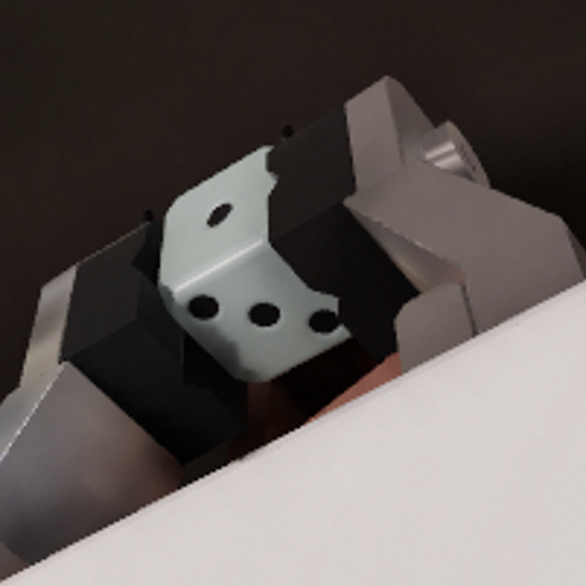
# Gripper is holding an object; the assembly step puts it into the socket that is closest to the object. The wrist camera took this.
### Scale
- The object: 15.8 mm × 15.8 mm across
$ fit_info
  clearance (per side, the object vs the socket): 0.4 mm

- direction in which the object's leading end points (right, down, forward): [0.58, 0.71, 0.39]
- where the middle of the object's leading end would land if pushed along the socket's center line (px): (343, 348)
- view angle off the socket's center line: 70 degrees

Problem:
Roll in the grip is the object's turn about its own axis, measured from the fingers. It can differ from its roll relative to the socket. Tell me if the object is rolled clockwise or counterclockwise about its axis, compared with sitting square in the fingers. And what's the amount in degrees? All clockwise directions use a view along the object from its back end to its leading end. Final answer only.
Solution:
1 degree clockwise

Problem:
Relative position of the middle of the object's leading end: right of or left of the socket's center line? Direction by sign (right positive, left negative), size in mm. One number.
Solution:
2.6

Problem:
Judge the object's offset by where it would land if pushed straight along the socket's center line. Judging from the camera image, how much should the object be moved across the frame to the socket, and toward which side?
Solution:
2.6 mm toward the left
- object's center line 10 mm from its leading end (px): (252, 249)
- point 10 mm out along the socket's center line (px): (263, 298)
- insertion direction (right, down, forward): [0.66, 0.74, 0.10]
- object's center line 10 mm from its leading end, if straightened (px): (244, 241)

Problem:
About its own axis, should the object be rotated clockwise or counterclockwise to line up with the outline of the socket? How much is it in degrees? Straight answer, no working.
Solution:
9 degrees counterclockwise

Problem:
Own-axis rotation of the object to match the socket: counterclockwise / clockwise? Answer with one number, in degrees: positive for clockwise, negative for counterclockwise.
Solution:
-9
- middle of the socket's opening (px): (326, 365)

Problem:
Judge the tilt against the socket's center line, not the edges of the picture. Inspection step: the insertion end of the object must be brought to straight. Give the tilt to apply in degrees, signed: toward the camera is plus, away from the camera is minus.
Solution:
17°

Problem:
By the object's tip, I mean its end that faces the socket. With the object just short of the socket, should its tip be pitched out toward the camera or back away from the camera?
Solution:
Out toward the camera
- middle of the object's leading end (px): (307, 309)

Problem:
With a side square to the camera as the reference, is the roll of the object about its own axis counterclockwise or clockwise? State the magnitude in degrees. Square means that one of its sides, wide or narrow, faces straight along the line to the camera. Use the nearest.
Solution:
26 degrees clockwise
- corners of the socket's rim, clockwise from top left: (271, 374), (382, 285), (391, 355), (263, 455)
